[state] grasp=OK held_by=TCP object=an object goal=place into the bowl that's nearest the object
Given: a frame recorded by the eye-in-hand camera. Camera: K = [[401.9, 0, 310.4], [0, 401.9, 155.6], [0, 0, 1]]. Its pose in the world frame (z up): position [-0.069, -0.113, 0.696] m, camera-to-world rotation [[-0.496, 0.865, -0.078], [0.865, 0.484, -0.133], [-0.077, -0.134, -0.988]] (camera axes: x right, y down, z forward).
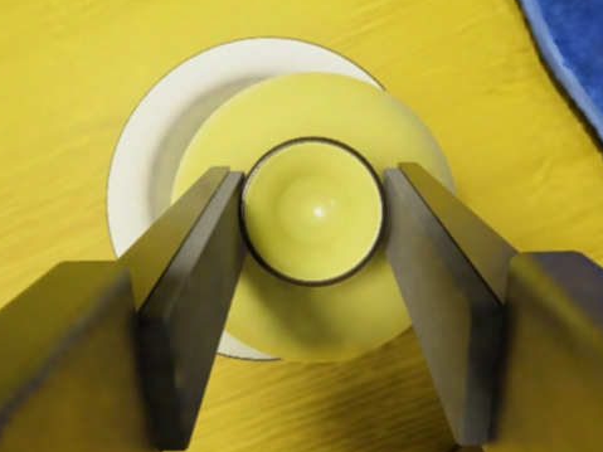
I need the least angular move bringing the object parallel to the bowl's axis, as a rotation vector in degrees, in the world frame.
[3, 2, 0]

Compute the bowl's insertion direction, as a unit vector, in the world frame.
[0.00, 0.00, -1.00]

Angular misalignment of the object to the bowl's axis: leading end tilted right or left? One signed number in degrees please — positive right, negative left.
-4

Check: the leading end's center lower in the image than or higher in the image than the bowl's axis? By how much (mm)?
Lower, 5 mm

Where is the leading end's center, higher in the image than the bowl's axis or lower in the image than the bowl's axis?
Lower

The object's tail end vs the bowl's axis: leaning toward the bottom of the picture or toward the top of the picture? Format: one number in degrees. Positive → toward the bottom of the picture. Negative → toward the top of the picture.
0

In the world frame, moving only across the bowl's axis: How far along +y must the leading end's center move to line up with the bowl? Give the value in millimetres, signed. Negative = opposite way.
-16

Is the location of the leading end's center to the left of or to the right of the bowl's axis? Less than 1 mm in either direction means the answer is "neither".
Right

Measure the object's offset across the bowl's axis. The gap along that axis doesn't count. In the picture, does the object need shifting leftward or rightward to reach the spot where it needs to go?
It needs shifting leftward.
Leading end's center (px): (313, 210)
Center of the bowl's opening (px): (261, 190)
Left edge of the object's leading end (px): (172, 210)
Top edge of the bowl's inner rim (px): (264, 43)
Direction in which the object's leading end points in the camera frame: [0.01, 0.13, 0.99]
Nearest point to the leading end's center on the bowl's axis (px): (258, 189)
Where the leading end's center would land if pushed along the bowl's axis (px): (314, 210)
